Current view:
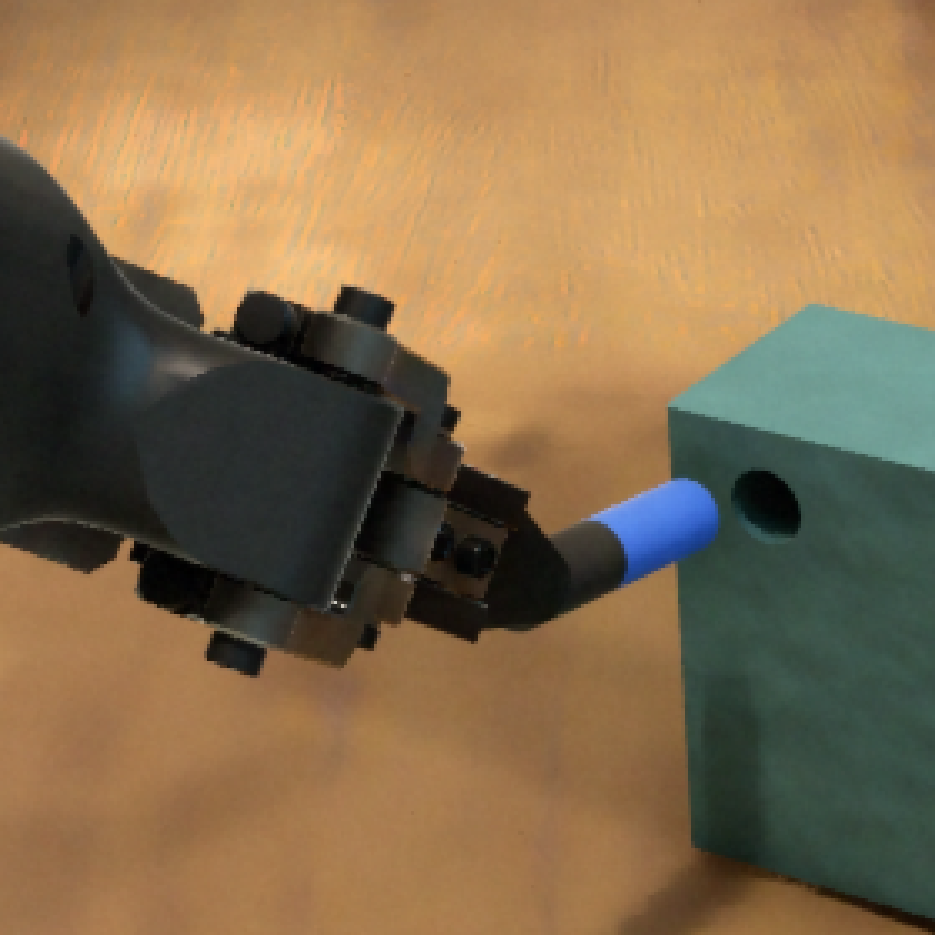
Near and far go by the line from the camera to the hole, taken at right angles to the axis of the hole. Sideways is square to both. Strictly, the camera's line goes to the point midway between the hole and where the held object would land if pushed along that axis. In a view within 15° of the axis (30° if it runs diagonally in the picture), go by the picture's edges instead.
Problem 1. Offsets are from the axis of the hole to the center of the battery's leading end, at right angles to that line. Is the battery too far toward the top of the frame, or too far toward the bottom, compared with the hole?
Too far toward the top
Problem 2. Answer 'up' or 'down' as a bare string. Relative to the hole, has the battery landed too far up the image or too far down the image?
up
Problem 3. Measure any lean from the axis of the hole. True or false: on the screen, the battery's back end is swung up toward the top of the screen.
True
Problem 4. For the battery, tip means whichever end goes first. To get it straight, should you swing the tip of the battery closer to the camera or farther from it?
closer
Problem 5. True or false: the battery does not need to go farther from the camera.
True
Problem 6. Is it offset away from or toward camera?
Away
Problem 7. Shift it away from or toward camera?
Toward
